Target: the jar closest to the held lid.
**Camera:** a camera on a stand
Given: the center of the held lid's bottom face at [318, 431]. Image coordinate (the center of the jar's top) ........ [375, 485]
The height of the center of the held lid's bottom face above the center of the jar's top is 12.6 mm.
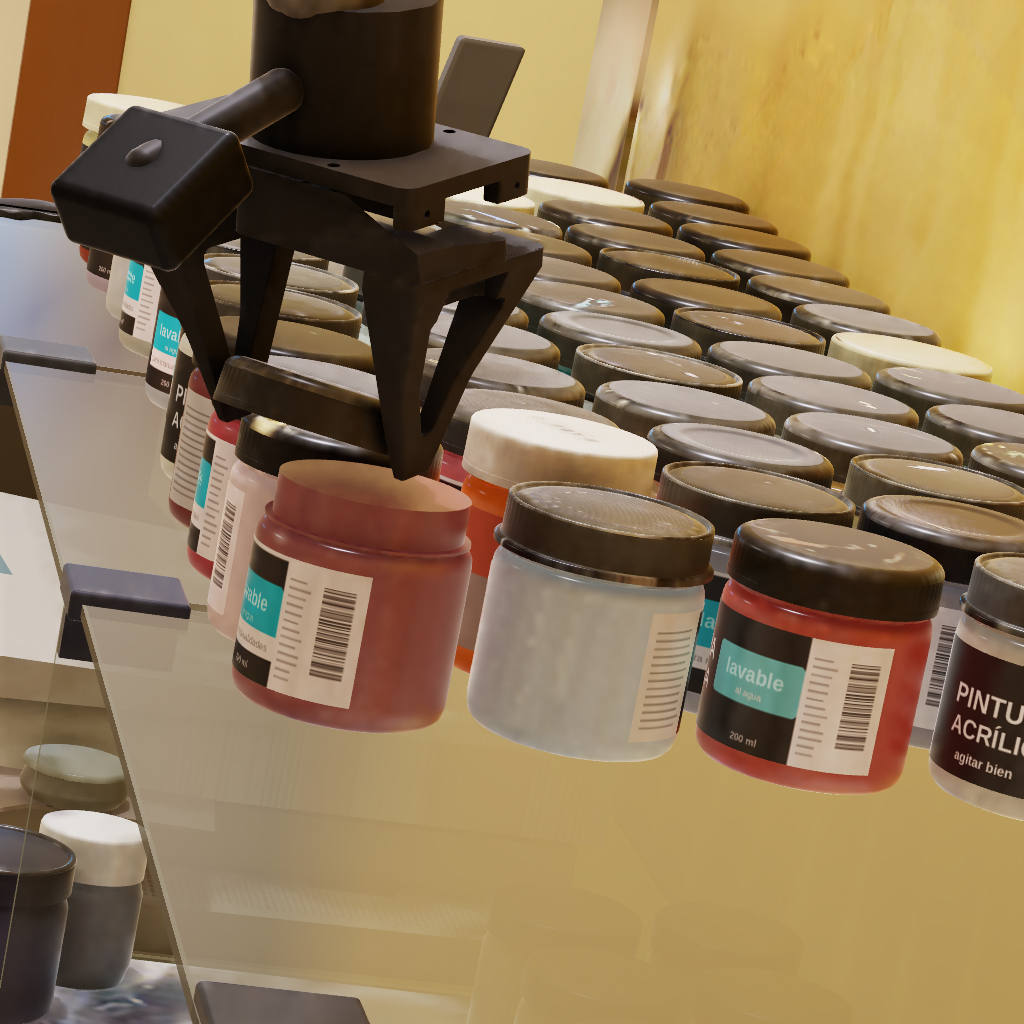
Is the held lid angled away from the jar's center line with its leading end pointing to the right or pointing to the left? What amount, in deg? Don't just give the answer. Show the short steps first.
Leading end at [318, 431]
10 mm back along its center line: [328, 401]
If it were straight, that would be at [324, 400]
The difference has a component of 4.0 px to the right
At about 3.21 px/mm, that's 4.0 / 3.21 = 1.2 mm
Its back end leans asin(1.2 / 10) = 7° that way, so its leading end points to the left
=> Left, 7°
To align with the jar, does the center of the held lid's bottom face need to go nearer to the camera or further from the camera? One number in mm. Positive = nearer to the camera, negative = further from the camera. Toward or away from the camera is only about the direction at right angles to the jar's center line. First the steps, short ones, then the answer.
Leading end at [318, 431], jar at [375, 485]
Gap along the axis ≈ 12.6 mm
Pushed straight on, it lands at [311, 470]
Its miss has a component of 2.8 px further from the camera
Scale that way ≈ 0.64 px/mm
Offset = 2.8 / 0.64 = 4.4 mm
=> 4.4
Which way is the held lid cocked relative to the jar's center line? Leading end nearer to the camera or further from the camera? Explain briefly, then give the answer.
Leading end at [318, 431]
10 mm back along its center line: [328, 401]
If it were straight, that would be at [324, 400]
The difference has a component of 1.0 px further from the camera
At about 0.59 px/mm, that's 1.0 / 0.59 = 1.7 mm
Its back end leans asin(1.7 / 10) = 10° that way, so its leading end points nearer to the camera
=> Nearer
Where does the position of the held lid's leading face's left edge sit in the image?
[212, 398]
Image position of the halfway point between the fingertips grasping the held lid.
[322, 447]
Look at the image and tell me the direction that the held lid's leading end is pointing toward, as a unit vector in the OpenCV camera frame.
[-0.30, 0.95, 0.03]
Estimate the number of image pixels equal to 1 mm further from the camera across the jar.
0.6
